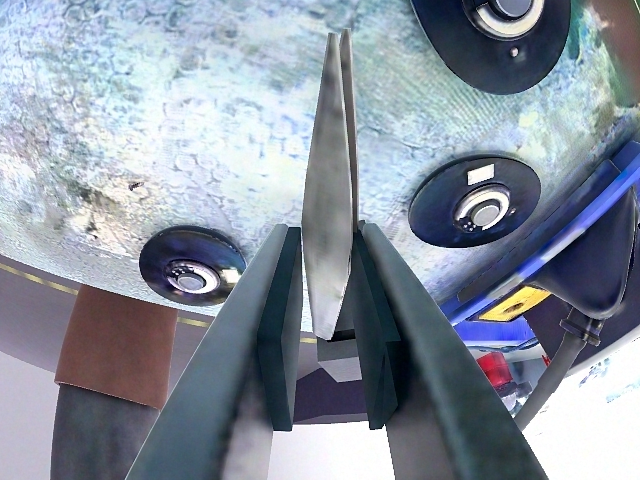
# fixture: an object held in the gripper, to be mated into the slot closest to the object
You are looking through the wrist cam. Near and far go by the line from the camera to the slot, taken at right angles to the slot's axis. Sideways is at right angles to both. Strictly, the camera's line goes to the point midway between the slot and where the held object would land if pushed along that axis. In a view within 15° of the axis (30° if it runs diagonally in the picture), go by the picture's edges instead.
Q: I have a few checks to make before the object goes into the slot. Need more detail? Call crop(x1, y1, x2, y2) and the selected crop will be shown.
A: crop(260, 280, 380, 400)
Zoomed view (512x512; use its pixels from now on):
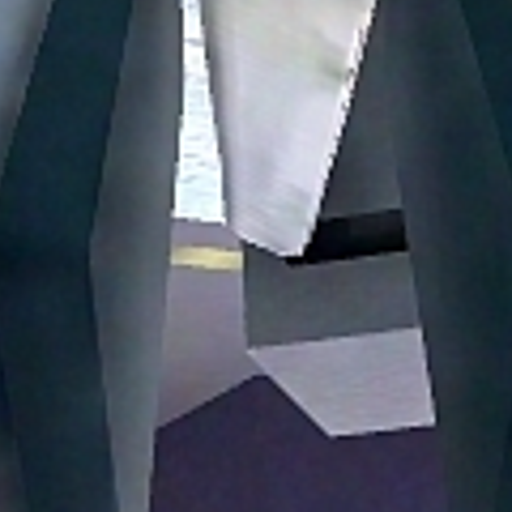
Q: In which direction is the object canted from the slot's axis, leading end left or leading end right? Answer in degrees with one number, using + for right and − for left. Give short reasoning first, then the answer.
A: Leading end at (266,237)
50 mm back along its center line: (281,5)
If it were straight, that would be at (113,11)
The difference has a component of 147.3 px right
At about 13.51 px/mm, that's 147.3 / 13.51 = 10.9 mm
Its back end leans asin(10.9 / 50) = 13° that way, so its leading end points left
So: -13
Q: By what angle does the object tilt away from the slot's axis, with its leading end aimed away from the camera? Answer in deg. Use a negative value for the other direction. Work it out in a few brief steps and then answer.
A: Leading end at (266,237)
50 mm back along its center line: (281,5)
If it were straight, that would be at (113,11)
The difference has a component of 67.5 px towards the camera
At about 11.17 px/mm, that's 67.5 / 11.17 = 6.0 mm
Its back end leans asin(6.0 / 50) = 7° that way, so its leading end points away from the camera
So: 7
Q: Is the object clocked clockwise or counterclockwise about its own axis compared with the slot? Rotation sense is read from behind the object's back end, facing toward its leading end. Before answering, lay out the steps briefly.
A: Across its leading end, its midline runs from (235,223) to (297,251)
Matched to the slot, that would run from (231,239) to (300,235)
So it's rolled about 29° clockwise
So: Clockwise
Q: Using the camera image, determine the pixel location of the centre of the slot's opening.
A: (346,237)
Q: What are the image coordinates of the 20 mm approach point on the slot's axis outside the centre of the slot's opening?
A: (310,168)
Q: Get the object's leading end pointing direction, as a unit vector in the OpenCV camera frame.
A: [-0.02, 0.62, 0.78]
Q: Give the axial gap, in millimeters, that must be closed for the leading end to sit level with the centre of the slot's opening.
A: 2.6 mm
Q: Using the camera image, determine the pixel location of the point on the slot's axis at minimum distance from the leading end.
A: (342,229)
